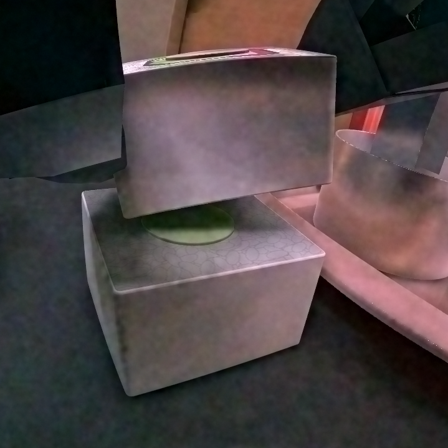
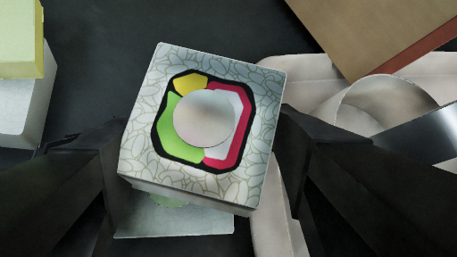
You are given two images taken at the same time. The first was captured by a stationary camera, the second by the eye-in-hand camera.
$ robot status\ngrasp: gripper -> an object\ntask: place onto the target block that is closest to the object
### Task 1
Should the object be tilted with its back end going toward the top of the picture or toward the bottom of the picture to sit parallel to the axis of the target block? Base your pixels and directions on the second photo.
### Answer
Down

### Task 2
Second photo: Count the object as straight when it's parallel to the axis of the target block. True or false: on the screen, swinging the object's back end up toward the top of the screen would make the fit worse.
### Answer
True

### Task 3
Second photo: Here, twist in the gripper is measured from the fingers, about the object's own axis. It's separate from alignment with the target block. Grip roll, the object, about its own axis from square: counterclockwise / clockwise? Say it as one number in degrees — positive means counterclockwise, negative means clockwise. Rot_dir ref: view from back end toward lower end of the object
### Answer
-16

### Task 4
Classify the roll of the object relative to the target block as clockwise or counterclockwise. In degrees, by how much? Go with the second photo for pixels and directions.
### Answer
Clockwise, 16°

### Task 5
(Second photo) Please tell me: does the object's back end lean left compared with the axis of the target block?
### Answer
Yes

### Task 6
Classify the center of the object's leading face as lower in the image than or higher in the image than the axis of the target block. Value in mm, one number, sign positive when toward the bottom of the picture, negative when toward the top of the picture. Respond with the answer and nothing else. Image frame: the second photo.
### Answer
-9.5

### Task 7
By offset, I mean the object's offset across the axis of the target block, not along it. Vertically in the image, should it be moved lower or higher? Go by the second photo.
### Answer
Lower
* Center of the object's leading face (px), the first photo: (216, 165)
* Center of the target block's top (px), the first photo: (192, 215)
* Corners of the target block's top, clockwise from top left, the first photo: (80, 188), (235, 177), (330, 251), (113, 291)
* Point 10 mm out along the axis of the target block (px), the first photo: (197, 164)
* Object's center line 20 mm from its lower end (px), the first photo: (208, 71)
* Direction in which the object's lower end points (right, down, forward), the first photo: [-0.01, 0.82, 0.58]
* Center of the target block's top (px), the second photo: (177, 176)
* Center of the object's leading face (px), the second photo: (206, 145)
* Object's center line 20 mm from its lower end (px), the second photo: (204, 122)
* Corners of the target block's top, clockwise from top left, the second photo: (118, 119), (231, 124), (235, 234), (110, 239)
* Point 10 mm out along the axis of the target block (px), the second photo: (181, 171)
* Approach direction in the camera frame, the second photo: [-0.27, 0.28, 0.92]
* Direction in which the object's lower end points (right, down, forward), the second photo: [-0.04, 0.34, 0.94]
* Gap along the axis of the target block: 6.5 mm
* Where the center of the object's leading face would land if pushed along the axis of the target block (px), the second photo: (202, 149)
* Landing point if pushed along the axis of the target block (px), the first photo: (212, 194)

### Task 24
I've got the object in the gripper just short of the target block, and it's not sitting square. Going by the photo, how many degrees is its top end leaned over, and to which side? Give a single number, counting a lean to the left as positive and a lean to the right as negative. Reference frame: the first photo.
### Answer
13°
